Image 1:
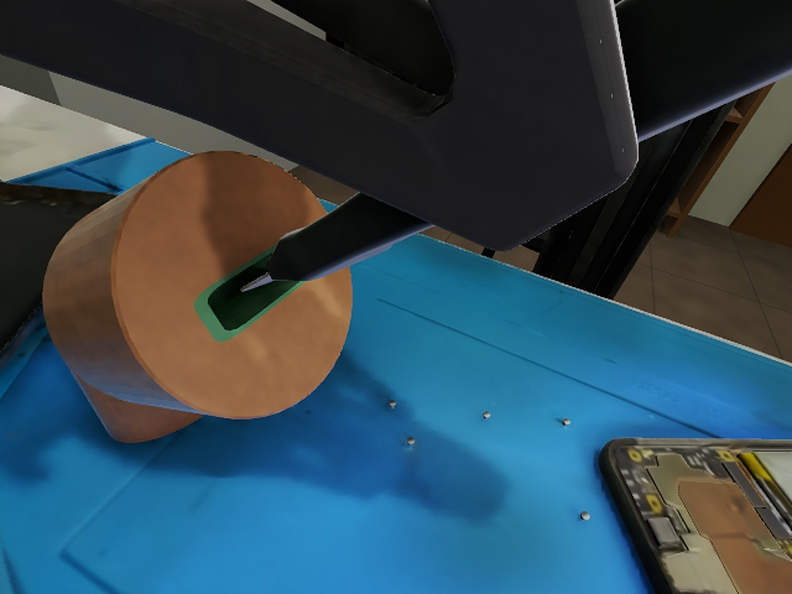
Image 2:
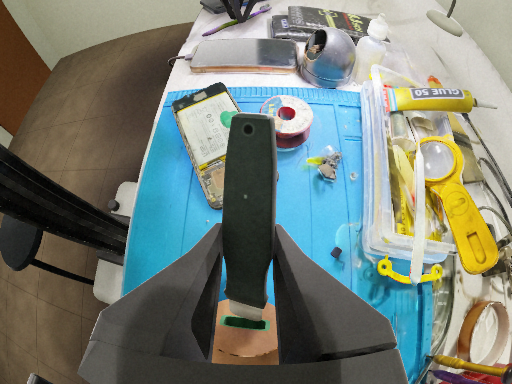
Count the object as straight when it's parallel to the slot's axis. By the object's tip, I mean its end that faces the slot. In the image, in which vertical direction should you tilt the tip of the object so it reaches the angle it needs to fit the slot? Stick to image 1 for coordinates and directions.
Up
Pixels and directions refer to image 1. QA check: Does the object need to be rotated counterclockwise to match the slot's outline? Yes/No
Yes
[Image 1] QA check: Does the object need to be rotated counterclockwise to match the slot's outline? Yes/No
Yes
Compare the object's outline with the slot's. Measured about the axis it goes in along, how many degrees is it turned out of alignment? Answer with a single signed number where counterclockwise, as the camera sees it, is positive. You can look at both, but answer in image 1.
-13 degrees
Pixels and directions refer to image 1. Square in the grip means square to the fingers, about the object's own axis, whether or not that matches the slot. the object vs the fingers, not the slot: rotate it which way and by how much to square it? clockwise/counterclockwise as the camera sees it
counterclockwise, 20°
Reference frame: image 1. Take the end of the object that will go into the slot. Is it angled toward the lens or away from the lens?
Away from the lens
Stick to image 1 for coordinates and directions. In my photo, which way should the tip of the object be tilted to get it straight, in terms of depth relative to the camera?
Toward the camera
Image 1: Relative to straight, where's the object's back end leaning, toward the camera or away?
It's leaning toward the camera.
